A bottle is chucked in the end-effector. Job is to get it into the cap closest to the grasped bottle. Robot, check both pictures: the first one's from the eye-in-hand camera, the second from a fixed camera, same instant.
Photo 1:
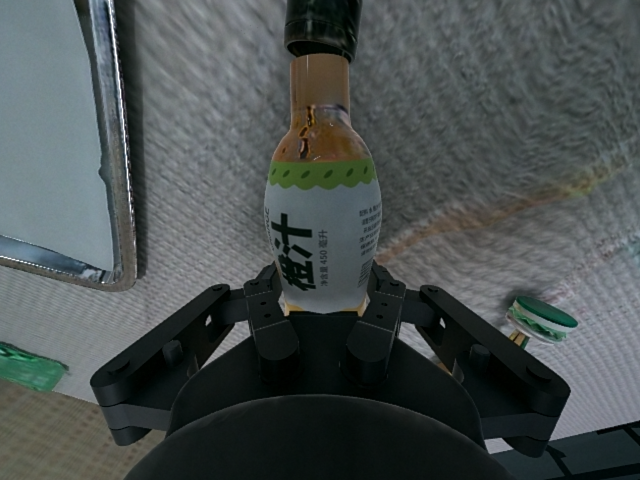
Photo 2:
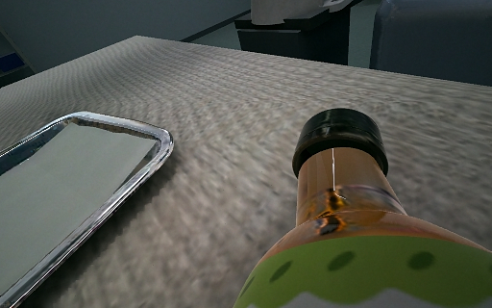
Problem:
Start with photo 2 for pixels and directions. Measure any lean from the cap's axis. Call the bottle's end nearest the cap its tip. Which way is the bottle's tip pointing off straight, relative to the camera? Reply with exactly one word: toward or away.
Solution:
away
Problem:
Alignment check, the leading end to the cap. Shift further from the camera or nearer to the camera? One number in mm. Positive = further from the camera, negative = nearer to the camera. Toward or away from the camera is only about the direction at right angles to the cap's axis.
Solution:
0.2
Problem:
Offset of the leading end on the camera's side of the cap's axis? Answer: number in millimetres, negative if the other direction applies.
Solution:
0.2
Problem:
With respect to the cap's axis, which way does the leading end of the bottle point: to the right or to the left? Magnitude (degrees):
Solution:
Left, 10°
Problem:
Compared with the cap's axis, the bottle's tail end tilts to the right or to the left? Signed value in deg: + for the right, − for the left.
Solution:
10
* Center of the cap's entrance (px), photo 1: [319, 55]
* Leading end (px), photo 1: [319, 64]
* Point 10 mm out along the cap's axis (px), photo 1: [316, 83]
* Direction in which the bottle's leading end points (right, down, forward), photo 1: [-0.03, -0.89, -0.46]
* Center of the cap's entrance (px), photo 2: [336, 170]
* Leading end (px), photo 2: [337, 177]
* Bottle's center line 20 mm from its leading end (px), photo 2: [349, 228]
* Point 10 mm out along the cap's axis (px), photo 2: [336, 192]
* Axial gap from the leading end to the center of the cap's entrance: 3.3 mm
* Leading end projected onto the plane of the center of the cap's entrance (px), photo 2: [337, 169]
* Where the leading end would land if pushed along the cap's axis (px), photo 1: [320, 54]
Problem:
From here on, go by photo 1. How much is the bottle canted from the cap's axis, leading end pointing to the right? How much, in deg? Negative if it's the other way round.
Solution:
-10
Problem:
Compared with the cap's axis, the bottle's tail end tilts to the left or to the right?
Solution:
Right
